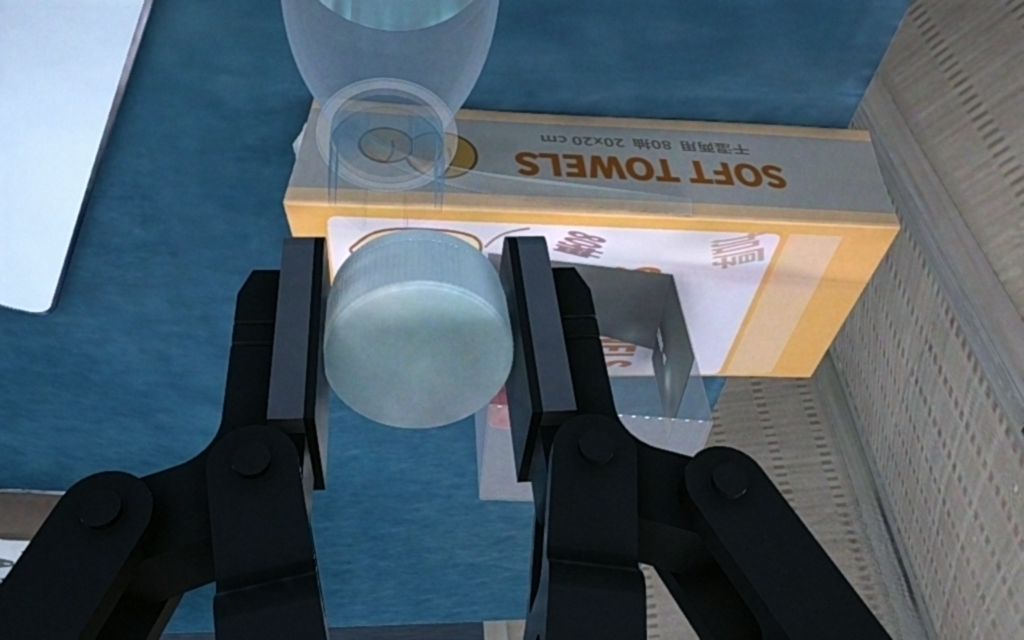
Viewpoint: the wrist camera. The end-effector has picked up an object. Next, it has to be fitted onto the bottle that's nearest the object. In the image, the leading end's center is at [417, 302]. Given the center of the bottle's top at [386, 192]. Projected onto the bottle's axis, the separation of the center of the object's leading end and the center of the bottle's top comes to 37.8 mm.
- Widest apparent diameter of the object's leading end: 173 px
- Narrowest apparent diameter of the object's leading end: 140 px
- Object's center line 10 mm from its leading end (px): [418, 337]
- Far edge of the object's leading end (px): [416, 368]
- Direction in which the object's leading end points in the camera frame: [-0.11, -0.60, 0.79]
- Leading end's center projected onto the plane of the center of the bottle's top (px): [415, 160]
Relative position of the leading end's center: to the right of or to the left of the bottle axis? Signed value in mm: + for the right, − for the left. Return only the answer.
6.0
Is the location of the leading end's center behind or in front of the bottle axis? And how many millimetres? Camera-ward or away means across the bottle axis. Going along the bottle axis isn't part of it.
In front, 9.2 mm
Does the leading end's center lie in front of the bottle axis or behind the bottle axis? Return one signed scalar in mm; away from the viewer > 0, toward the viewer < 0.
-9.2
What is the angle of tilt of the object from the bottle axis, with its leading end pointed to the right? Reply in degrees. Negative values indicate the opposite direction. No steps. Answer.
-1
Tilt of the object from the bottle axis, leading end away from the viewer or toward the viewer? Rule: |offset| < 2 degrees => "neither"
Away
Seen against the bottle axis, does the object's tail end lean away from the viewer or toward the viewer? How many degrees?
Toward, 14 degrees
